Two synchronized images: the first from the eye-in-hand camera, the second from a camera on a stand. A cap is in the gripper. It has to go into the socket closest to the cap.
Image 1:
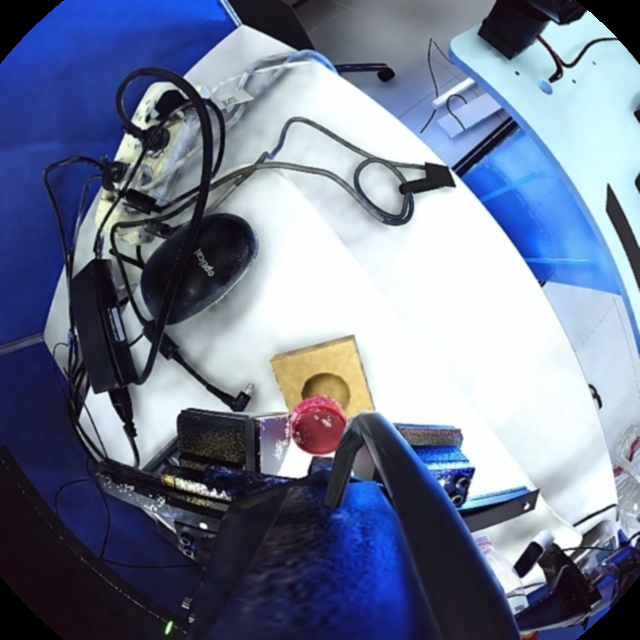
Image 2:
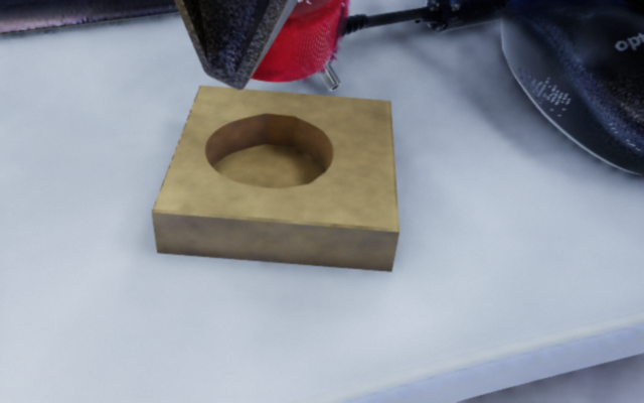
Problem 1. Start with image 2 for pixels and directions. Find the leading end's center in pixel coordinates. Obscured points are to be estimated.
[273, 42]

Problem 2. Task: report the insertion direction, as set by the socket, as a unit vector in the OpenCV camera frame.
[-0.06, 0.76, 0.64]

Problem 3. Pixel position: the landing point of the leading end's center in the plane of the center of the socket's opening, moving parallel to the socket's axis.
[271, 147]

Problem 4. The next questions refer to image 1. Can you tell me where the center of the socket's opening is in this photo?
[326, 395]

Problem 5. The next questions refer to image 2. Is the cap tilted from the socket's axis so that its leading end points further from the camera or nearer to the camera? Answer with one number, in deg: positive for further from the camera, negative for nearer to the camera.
11.7

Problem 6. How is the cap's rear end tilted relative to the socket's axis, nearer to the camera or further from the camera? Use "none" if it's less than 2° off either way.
Nearer

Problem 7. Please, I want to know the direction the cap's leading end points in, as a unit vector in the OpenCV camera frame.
[-0.17, 0.61, 0.77]

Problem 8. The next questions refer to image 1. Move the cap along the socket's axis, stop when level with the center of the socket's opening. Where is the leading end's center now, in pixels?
[325, 395]

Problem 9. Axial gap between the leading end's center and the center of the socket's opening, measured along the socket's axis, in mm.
31.6 mm

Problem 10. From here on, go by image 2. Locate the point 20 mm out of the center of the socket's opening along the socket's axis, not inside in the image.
[272, 85]

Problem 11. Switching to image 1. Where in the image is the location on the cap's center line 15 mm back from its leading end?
[318, 428]

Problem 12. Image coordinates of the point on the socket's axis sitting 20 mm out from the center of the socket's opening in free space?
[321, 409]

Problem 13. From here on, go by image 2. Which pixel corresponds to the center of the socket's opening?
[271, 148]

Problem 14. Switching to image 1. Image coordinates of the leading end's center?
[318, 418]
